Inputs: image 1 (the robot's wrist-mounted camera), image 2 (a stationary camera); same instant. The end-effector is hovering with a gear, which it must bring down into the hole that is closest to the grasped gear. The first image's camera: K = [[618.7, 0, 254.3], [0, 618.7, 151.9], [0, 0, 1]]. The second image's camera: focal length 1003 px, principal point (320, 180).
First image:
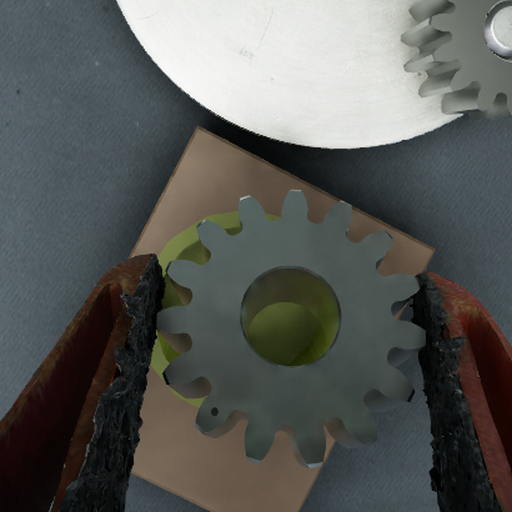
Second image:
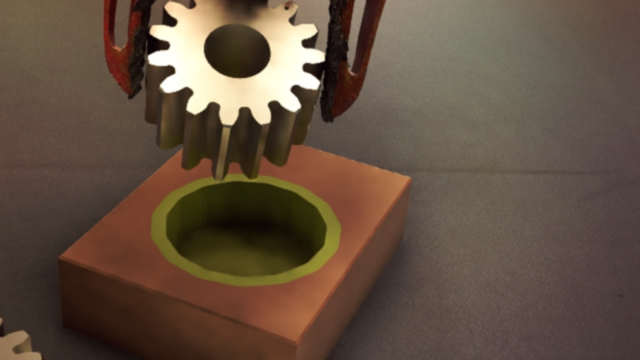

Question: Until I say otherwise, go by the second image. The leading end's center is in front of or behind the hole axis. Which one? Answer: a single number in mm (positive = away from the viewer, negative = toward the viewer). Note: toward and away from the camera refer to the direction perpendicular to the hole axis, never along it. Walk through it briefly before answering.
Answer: The second image: leading end at (227, 109), hole at (246, 225)
The first image: leading end at (285, 341), hole at (244, 314)
Let g be the gap along the axis, d the offset away from the second image's camera, and s the offset to the right in the second image
s ≈ -6.5 mm
In the second image it looks 29.3 mm out along the axis: 0.81 g + 0.59 d + 0.01 s = 29.3
In the first image it looks 5.9 mm out along the axis: 0.28 g + 0.95 d - 0.13 s = 5.9
Solving: g = 41.2 mm, d = -6.8 mm
Final answer: -6.8

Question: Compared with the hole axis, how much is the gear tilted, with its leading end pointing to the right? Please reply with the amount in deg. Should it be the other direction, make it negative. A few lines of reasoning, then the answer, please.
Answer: Leading end at (227, 109)
20 mm back along its center line: (235, 63)
If it were straight, that would be at (231, 38)
The difference has a component of 5.9 px to the right
At about 4.17 px/mm, that's 5.9 / 4.17 = 1.4 mm
Its back end leans asin(1.4 / 20) = 4° that way, so its leading end points to the left
Final answer: -4

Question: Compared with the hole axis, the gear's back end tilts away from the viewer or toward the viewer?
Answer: Toward
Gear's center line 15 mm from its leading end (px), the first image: (288, 327)
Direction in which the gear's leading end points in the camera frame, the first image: [0.02, 0.44, 0.90]
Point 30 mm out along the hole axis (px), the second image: (251, 134)
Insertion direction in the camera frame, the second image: [-0.09, 0.83, 0.54]
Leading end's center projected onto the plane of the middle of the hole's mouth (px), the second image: (222, 238)
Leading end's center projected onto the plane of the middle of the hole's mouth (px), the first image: (270, 289)
